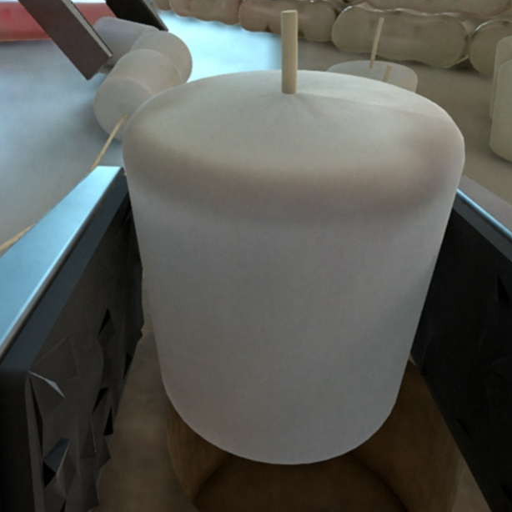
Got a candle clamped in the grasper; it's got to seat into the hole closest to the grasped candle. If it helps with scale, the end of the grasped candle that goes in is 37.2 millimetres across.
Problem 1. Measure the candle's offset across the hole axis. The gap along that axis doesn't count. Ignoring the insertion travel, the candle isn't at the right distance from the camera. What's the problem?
It's too far from the camera.
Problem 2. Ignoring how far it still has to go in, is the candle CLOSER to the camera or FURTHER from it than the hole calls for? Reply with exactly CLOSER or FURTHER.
FURTHER
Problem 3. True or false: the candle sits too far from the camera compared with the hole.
True
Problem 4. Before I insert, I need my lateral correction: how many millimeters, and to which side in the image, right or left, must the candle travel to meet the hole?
5 mm, right
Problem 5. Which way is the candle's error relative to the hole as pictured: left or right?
Left
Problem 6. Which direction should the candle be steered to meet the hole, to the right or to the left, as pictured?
It should be steered to the right.
